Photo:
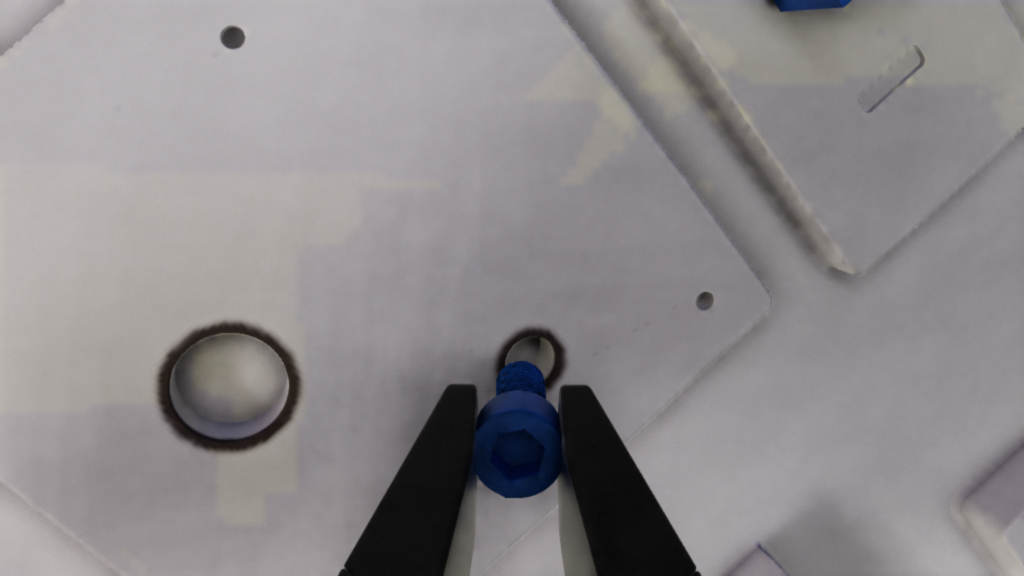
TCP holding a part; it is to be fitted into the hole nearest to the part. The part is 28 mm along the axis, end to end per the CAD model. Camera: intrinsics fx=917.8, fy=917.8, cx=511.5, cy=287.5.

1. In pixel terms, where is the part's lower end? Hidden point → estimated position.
(520, 383)
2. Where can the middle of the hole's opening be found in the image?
(531, 363)
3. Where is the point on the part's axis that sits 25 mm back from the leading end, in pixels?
(518, 445)
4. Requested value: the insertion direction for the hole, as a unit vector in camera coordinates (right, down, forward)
[-0.25, -0.24, 0.94]
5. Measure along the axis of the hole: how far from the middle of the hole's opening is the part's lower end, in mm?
7.7 mm
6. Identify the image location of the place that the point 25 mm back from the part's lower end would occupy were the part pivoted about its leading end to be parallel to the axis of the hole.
(567, 445)
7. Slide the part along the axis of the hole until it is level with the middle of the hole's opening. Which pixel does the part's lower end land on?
(508, 367)
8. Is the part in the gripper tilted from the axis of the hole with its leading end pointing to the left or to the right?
Right
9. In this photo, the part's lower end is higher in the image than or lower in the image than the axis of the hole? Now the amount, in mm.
Lower, 0.4 mm
